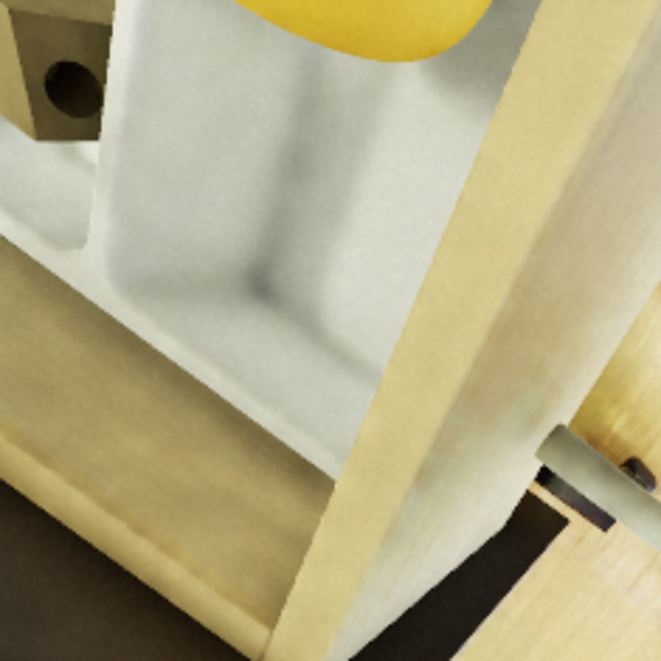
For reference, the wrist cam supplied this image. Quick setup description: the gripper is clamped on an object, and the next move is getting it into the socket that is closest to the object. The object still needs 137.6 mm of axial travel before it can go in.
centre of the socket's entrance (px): (74, 90)
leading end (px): (546, 438)
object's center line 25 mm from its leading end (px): (625, 500)
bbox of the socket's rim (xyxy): [44, 60, 102, 118]
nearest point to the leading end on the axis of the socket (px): (534, 452)
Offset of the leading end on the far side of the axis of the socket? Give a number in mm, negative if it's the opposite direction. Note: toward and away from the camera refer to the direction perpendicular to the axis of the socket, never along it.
1.8
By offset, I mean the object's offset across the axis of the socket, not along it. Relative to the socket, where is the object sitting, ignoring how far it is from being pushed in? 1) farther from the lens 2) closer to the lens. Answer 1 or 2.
1
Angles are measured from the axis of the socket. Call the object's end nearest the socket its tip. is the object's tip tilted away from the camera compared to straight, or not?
no
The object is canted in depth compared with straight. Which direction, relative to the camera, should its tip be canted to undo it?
Away from the camera
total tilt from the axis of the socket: 3.9°
